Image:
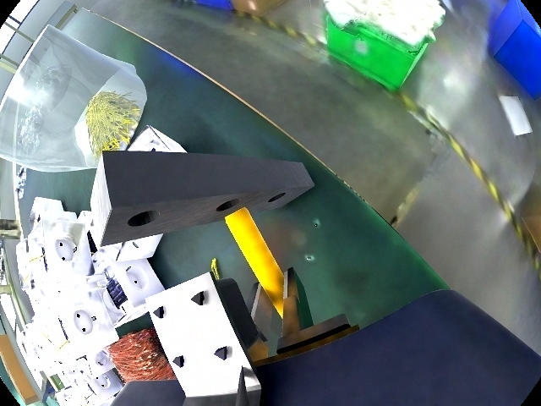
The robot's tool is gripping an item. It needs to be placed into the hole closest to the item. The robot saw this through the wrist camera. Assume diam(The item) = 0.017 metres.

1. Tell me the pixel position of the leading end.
(234, 212)
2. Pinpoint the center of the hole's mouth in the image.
(228, 205)
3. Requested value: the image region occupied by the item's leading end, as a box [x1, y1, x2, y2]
[224, 206, 245, 217]
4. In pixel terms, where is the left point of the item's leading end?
(224, 217)
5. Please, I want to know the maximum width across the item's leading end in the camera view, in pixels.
23
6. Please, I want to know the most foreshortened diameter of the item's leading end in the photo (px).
0
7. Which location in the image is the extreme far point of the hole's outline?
(229, 208)
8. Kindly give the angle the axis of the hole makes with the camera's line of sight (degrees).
75
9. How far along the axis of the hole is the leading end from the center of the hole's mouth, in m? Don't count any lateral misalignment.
0.006 m
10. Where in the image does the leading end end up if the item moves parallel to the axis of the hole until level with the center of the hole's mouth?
(231, 203)
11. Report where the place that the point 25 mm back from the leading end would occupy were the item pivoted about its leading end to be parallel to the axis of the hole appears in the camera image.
(250, 245)
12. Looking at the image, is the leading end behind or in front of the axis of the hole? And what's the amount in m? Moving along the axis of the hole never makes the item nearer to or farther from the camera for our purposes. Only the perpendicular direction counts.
Hard to tell from this view: somewhere between 0.005 m in front and 0.006 m behind. A closer look or another angle would help.
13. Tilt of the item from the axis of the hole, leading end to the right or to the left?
left
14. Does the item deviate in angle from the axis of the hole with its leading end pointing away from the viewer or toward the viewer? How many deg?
13 degrees toward
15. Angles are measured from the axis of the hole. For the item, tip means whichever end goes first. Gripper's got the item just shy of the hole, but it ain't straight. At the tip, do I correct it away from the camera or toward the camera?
Away
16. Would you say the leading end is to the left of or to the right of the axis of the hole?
right
